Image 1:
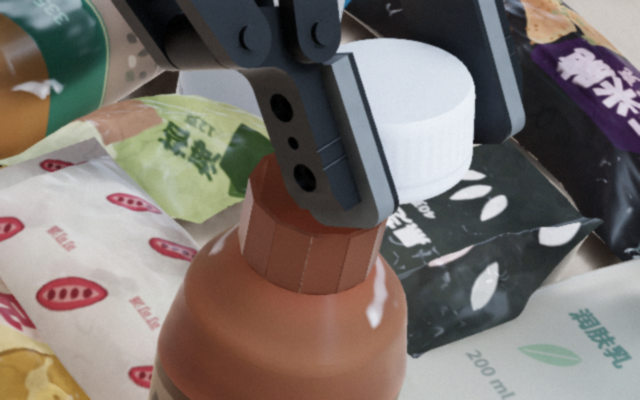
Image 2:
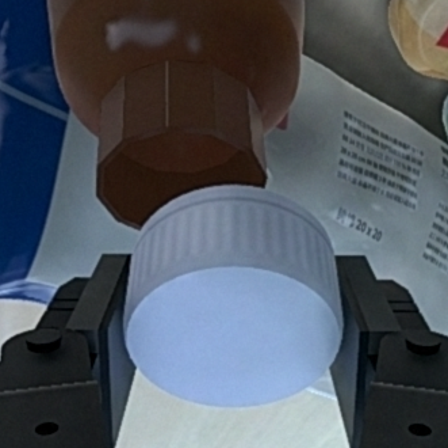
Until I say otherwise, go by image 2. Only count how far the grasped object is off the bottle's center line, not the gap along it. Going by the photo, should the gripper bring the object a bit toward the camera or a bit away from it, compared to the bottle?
A bit toward the camera, 9 mm.
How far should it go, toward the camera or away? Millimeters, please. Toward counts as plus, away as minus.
+9 mm
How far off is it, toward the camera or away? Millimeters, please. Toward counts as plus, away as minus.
-9 mm
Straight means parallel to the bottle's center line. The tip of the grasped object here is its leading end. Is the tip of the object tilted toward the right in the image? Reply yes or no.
yes
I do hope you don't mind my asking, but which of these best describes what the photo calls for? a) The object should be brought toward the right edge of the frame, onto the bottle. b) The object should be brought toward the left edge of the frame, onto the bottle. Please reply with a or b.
b
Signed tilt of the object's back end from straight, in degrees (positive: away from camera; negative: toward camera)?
-11°
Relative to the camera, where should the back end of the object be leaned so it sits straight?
Away from the camera
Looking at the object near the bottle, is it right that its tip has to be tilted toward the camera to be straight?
Yes
